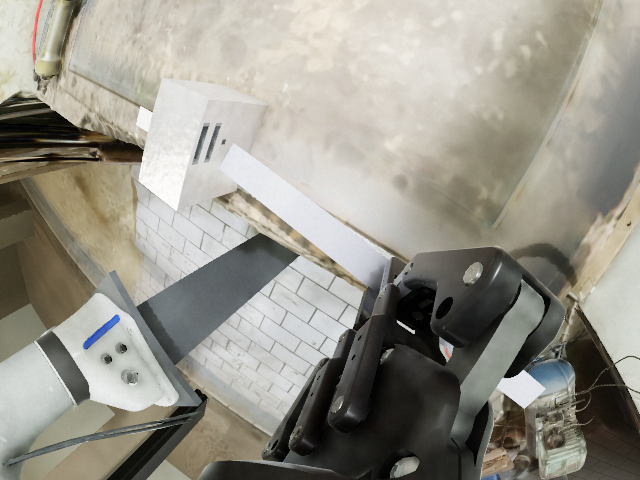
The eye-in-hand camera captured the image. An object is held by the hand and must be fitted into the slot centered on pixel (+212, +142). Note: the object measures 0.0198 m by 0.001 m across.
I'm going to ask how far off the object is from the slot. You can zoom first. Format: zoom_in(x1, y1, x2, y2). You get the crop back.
zoom_in(170, 80, 320, 230)
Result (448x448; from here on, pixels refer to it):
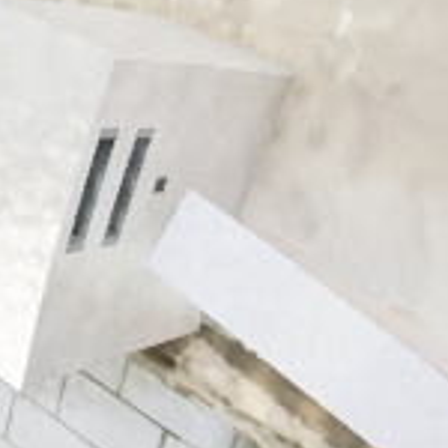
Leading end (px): (168,227)
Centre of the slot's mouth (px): (127,188)
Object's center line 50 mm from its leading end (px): (336,356)
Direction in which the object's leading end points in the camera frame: [-0.78, -0.61, 0.15]
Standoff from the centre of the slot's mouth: 8.1 mm
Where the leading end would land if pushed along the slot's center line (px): (142,212)
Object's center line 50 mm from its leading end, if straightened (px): (351,336)

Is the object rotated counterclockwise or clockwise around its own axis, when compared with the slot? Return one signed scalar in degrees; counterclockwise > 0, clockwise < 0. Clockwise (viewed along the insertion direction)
-12

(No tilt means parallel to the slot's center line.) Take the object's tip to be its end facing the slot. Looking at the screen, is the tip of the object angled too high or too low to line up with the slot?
Too high

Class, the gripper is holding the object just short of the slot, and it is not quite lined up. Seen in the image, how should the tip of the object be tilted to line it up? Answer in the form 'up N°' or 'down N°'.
down 6°

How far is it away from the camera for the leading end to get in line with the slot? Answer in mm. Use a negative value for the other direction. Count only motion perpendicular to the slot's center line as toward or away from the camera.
-10.2

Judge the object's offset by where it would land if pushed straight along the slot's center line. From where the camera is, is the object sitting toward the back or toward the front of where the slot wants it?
back
